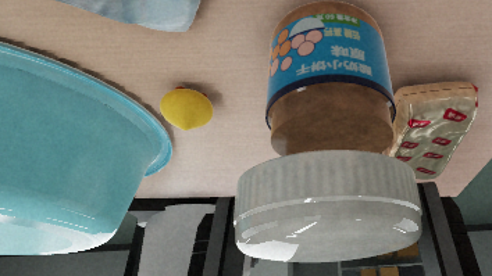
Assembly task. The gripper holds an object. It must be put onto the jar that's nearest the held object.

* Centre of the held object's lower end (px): (326, 185)
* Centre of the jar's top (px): (332, 142)
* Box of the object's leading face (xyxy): [237, 148, 414, 209]
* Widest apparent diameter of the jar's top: 123 px
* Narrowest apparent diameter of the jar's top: 57 px
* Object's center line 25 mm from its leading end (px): (330, 251)
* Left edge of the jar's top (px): (270, 146)
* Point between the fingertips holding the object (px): (327, 198)
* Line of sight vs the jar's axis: 63°
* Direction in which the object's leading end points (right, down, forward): [-0.06, -0.87, 0.49]
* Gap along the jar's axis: 30.5 mm
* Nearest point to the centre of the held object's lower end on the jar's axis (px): (335, 201)
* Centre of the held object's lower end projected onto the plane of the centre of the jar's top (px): (323, 121)
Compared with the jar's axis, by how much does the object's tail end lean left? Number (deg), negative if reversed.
-1
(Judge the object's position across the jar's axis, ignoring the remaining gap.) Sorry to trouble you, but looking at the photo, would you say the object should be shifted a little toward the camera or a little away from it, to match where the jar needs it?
away
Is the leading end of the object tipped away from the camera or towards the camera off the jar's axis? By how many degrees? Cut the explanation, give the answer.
Towards, 1°
